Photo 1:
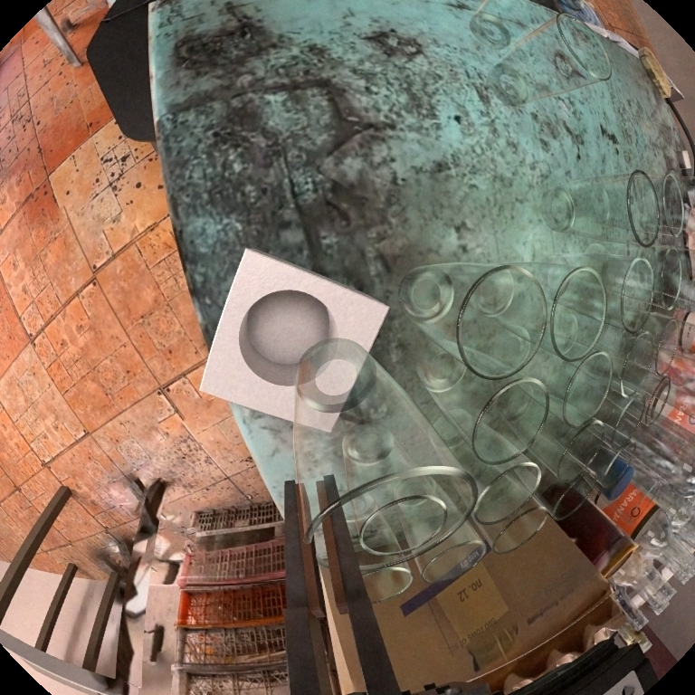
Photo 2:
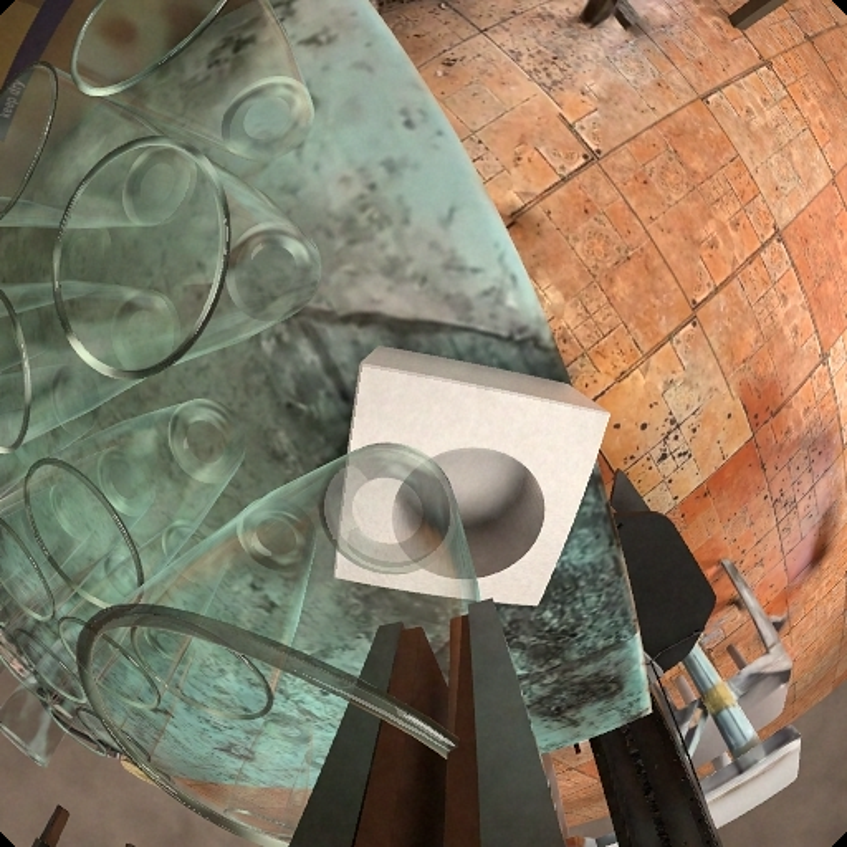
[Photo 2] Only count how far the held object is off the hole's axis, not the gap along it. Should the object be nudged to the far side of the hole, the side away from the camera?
Yes
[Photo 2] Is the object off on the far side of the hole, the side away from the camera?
No
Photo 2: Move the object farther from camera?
Yes
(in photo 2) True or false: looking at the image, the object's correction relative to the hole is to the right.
True
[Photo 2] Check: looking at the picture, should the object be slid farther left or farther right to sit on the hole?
Farther right
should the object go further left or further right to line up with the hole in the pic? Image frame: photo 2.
further right
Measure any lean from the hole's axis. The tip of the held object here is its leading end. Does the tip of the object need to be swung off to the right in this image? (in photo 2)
No.
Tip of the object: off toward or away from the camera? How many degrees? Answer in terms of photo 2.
Away, 7°
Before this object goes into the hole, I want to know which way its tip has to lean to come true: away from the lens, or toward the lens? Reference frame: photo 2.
Toward the lens
